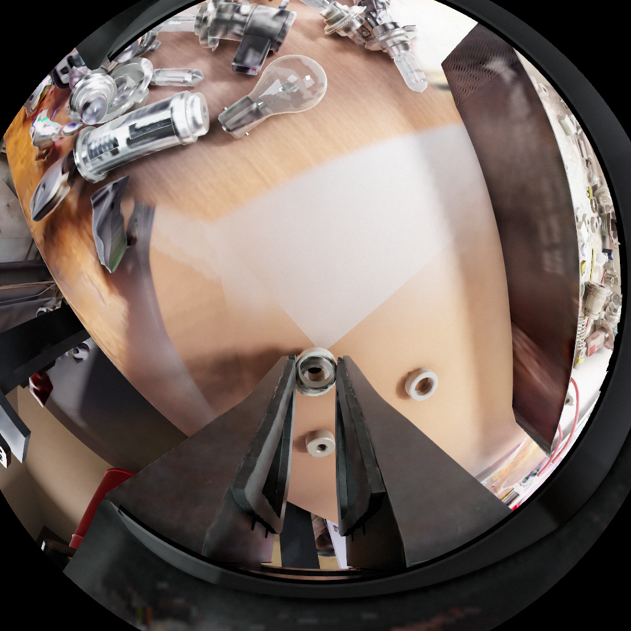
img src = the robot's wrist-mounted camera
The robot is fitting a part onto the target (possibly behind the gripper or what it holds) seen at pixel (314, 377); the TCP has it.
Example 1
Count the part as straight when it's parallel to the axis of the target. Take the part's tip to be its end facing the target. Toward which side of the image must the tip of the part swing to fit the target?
Left
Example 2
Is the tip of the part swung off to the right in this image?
Yes.
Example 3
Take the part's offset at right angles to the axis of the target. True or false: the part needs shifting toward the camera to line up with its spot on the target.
False
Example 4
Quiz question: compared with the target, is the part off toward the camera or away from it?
Toward it
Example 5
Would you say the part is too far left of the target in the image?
No
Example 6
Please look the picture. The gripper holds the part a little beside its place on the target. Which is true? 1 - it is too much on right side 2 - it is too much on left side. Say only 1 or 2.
1
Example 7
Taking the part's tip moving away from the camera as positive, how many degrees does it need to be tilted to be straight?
-7.9°
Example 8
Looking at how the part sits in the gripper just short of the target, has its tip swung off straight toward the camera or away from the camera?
Its tip has swung 7.9° away from the camera.
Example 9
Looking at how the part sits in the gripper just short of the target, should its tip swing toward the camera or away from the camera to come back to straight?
Its tip should swing 7.9° toward the camera.
